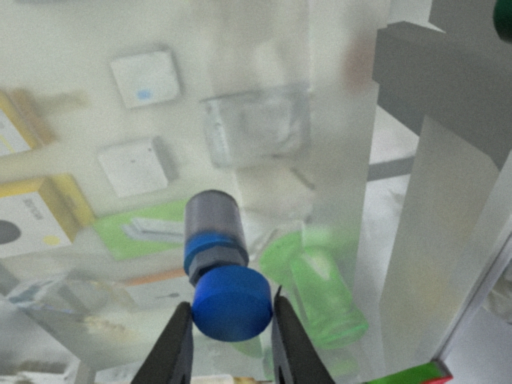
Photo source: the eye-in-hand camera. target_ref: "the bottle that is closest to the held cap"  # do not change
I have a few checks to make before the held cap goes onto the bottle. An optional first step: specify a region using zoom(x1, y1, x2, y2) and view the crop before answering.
zoom(150, 210, 310, 370)
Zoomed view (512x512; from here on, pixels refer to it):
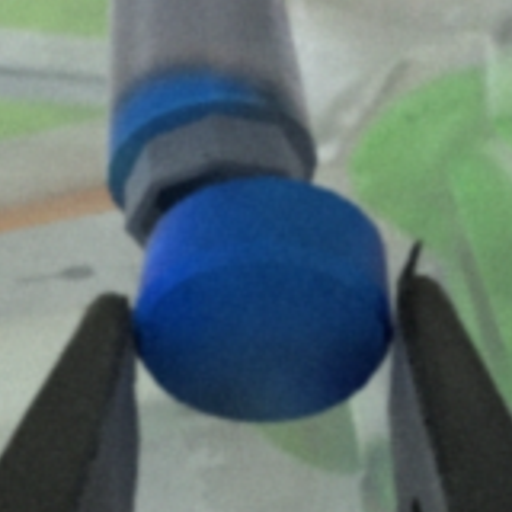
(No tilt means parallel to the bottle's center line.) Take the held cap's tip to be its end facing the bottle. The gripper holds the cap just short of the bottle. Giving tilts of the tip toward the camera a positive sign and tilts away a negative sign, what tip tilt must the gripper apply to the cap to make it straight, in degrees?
+8°
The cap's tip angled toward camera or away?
away
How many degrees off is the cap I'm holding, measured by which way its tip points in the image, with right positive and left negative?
8°
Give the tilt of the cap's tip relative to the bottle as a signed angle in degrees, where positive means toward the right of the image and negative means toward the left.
+8°
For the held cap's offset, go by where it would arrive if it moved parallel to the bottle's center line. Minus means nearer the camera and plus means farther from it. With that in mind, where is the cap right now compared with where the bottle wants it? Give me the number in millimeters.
-1.5 mm
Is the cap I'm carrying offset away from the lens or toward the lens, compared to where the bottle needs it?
It's offset toward the lens.
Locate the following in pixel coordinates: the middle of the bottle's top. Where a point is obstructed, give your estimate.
x=218, y=220
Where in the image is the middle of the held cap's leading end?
x=266, y=267
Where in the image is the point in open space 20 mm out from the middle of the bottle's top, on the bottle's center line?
x=236, y=390
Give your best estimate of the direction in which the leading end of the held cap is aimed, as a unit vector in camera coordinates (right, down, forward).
[-0.04, -0.50, 0.87]
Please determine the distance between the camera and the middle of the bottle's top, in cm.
11.4 cm
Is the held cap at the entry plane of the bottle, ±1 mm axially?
No
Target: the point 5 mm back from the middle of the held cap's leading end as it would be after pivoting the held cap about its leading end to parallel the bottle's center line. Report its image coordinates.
x=272, y=309
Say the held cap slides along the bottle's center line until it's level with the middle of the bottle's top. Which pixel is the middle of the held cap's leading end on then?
x=257, y=205
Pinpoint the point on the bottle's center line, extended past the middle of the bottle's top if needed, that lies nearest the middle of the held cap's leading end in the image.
x=225, y=282
